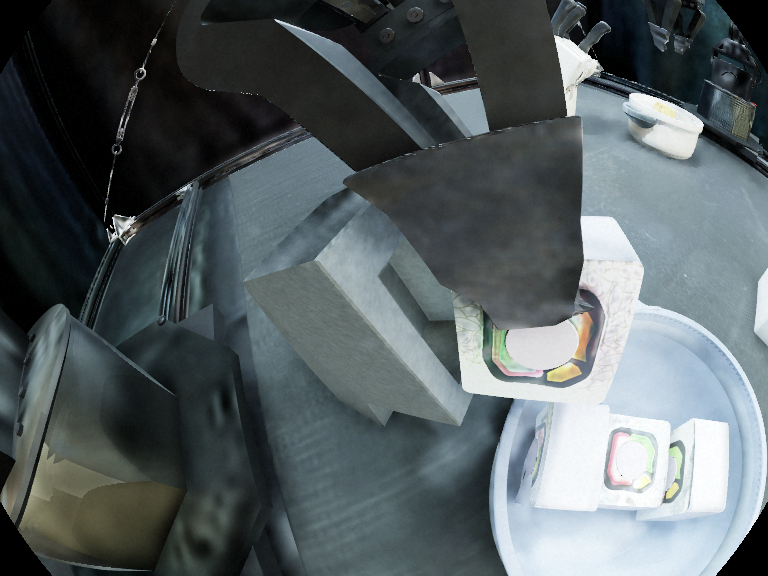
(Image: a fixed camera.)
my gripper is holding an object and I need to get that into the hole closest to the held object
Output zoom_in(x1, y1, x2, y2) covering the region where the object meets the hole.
zoom_in(240, 110, 650, 520)
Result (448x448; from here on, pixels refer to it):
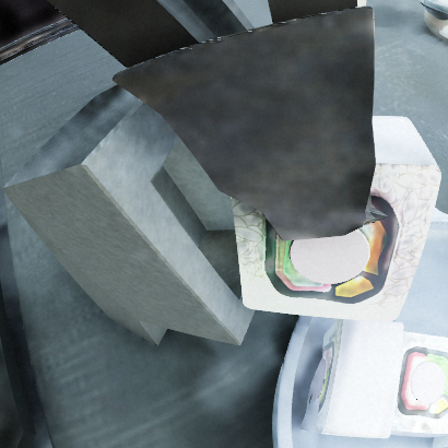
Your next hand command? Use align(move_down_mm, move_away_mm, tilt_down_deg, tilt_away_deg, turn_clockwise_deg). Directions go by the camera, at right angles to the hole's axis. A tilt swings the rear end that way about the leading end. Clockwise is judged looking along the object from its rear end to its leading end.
align(-1.5, -0.9, -6, -17, -12)
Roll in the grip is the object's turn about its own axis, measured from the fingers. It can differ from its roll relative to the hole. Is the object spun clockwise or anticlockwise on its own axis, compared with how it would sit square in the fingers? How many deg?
10° anticlockwise
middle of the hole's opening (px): [222, 210]
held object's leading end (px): [248, 215]
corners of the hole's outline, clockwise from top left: [201, 109], [267, 227], [238, 301], [148, 182]
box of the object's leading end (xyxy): [225, 117, 261, 307]
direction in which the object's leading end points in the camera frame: [-0.88, -0.03, 0.48]
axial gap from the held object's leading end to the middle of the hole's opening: 6.4 mm
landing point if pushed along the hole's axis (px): [225, 216]
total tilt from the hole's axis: 18°
